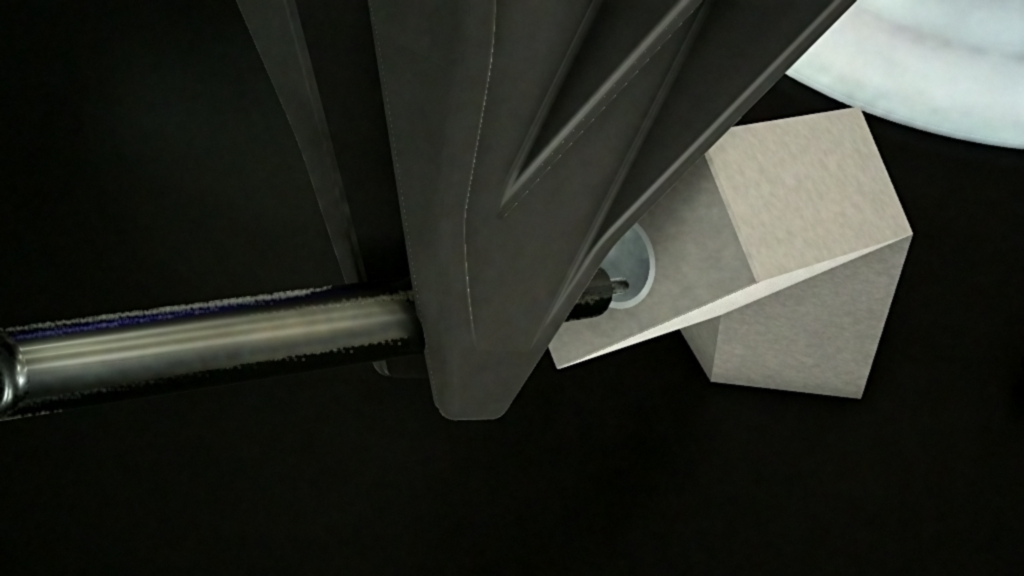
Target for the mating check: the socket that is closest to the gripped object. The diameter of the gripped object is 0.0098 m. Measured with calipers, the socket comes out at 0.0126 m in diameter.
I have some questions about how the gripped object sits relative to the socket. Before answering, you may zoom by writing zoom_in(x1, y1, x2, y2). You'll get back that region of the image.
zoom_in(520, 130, 770, 380)
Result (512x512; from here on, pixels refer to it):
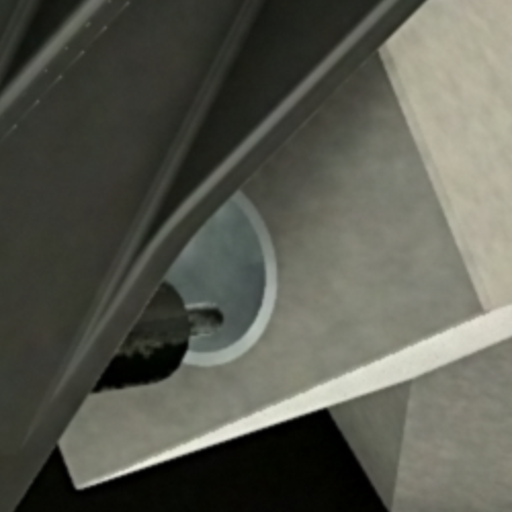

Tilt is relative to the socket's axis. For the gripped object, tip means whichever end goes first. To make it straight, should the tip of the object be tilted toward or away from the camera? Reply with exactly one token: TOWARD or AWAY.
TOWARD

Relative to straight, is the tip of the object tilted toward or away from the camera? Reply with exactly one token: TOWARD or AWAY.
AWAY

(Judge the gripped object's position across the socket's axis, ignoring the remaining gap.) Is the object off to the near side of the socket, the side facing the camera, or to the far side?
near

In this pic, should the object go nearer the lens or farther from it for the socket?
Farther

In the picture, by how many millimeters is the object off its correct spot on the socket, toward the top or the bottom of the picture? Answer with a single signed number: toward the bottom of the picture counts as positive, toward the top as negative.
+3.9 mm

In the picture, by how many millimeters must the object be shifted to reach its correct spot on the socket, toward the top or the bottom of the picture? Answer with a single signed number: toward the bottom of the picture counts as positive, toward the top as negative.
-3.9 mm

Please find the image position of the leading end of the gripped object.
[217, 317]

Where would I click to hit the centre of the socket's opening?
[194, 267]

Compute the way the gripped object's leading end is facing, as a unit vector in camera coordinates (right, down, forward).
[0.62, -0.08, 0.78]

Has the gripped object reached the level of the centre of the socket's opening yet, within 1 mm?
yes

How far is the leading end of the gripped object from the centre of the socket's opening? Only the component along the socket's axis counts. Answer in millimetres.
0.3 mm

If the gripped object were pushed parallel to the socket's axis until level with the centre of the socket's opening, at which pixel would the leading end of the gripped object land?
[219, 316]

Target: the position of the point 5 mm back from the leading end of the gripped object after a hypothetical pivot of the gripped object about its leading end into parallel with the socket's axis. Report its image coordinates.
[175, 328]

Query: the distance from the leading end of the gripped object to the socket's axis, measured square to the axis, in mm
4.0 mm
